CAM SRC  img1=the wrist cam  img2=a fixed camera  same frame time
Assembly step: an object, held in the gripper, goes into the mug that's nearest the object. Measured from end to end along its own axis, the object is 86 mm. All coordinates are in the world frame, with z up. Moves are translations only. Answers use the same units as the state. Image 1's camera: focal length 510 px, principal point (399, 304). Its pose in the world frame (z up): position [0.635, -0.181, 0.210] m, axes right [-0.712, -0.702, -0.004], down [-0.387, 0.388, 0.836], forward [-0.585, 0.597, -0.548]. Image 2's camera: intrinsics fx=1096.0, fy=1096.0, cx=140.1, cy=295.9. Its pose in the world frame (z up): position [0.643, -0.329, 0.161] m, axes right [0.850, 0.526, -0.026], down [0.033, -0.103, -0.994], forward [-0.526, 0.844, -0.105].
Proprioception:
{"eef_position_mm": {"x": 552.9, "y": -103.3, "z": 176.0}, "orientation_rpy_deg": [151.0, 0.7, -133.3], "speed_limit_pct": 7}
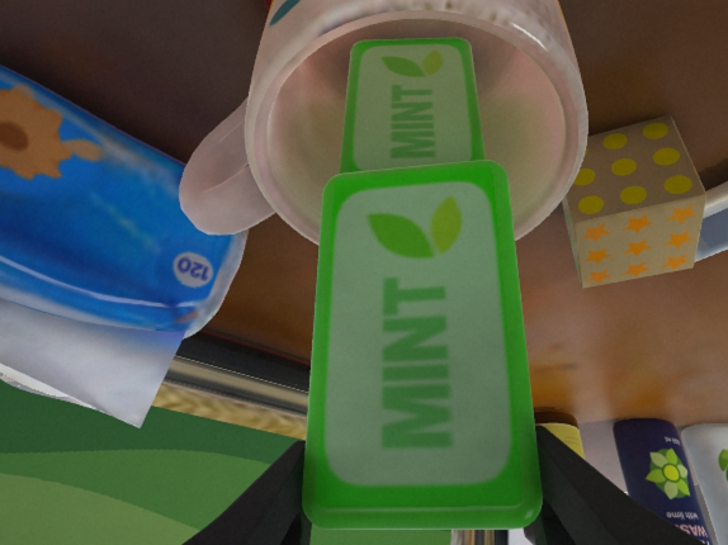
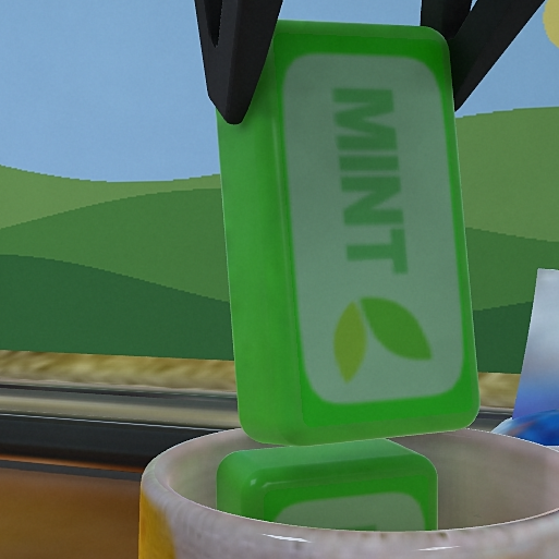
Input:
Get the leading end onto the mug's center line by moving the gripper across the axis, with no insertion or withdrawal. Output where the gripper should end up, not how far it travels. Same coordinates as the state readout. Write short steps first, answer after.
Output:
Now at {"x": 552.9, "y": -103.3, "z": 176.0}
Move by {"x": 0.4, "y": 0.2, "z": 0.0}
x: 552.9 + 0.4 = 553.3
y: -103.3 + 0.2 = -103.1
z: 176.0 + 0.0 = 176.0
Final answer: {"x": 553.3, "y": -103.1, "z": 176.0}
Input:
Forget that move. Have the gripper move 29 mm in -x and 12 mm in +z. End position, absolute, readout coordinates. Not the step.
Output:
{"x": 523.9, "y": -103.3, "z": 188.0}
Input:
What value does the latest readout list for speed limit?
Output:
7%
